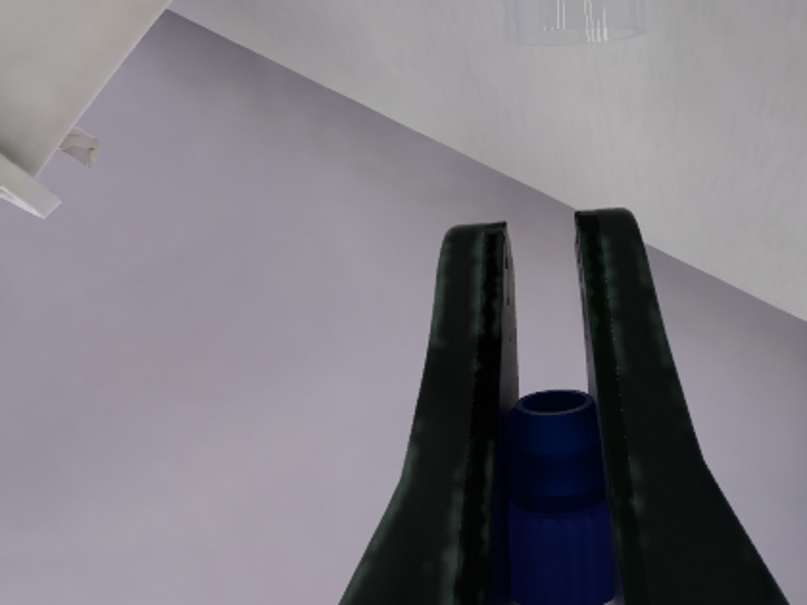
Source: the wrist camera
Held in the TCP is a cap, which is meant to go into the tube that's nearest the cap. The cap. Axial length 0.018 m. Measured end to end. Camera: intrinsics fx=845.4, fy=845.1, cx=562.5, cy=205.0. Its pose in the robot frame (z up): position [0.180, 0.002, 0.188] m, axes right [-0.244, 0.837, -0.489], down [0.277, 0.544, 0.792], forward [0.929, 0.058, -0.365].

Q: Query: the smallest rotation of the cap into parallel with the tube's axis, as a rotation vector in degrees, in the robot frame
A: [0, -1, 0]
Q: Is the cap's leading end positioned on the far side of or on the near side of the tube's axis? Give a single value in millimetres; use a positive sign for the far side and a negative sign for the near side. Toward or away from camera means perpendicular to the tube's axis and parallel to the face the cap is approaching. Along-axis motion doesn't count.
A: 8.0
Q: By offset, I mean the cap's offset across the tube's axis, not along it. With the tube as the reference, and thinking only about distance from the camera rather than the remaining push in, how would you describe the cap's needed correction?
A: Closer to the camera
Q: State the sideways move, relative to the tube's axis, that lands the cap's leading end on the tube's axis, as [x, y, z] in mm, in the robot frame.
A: [-8.3, 3.2, 1.1]
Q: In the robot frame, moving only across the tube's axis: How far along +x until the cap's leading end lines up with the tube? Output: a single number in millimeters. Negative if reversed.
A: -8.3
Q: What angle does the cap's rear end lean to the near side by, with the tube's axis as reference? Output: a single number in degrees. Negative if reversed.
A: -1
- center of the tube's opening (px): (576, 36)
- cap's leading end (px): (554, 401)
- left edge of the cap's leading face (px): (501, 405)
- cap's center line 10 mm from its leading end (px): (561, 501)
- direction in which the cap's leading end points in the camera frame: [-0.07, -0.99, -0.09]
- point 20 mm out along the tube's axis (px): (591, 272)
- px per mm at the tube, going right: 12.0
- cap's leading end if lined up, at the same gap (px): (601, 426)
